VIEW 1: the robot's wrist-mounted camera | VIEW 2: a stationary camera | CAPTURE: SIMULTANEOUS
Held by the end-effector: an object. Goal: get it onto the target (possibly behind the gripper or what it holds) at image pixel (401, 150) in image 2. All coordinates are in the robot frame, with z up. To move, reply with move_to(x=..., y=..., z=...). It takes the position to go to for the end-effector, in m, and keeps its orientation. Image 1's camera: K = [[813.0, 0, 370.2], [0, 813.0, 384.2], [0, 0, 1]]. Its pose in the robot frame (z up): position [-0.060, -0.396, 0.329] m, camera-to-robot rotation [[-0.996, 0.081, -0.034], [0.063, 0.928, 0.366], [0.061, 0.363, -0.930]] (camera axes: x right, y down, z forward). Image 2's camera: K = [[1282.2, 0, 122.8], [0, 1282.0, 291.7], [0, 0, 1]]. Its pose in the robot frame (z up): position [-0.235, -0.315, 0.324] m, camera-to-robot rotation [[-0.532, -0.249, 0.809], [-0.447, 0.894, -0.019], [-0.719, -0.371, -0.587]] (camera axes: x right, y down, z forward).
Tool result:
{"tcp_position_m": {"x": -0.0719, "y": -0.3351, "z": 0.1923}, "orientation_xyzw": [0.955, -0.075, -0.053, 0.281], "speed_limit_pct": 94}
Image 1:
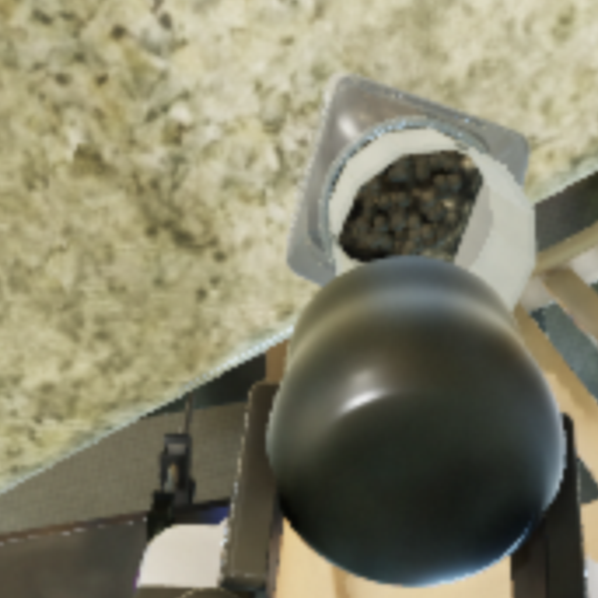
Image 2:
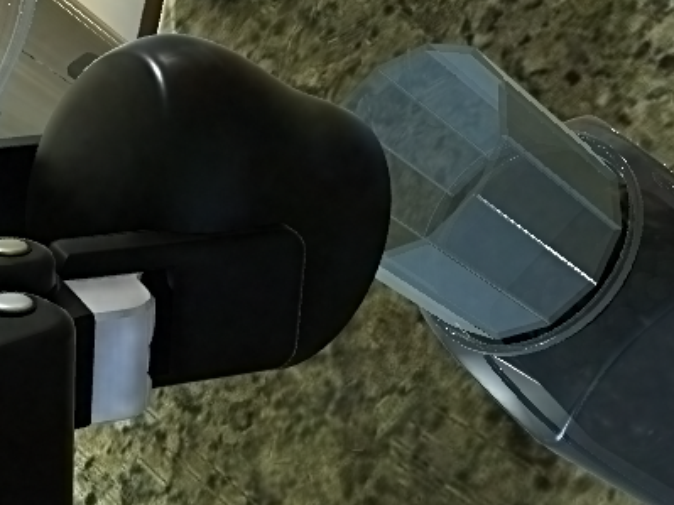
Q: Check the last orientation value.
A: [0.955, -0.075, -0.053, 0.281]

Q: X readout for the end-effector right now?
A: -0.0719

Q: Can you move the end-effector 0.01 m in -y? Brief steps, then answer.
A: Now at {"x": -0.0719, "y": -0.3351, "z": 0.1923}
Move by {"x": 0.0000, "y": -0.0100, "z": 0.0000}
x: -0.0719 + 0.0000 = -0.0719
y: -0.3351 - 0.0100 = -0.3451
z: 0.1923 + 0.0000 = 0.1923
Answer: move_to(x=-0.0719, y=-0.3451, z=0.1923)

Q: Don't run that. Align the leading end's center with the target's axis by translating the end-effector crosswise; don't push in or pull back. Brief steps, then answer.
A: Now at {"x": -0.0719, "y": -0.3351, "z": 0.1923}
Move by {"x": -0.0076, "y": -0.0212, "z": 0.0000}
x: -0.0719 - 0.0076 = -0.0795
y: -0.3351 - 0.0212 = -0.3563
z: 0.1923 + 0.0000 = 0.1923
Answer: move_to(x=-0.0795, y=-0.3563, z=0.1923)
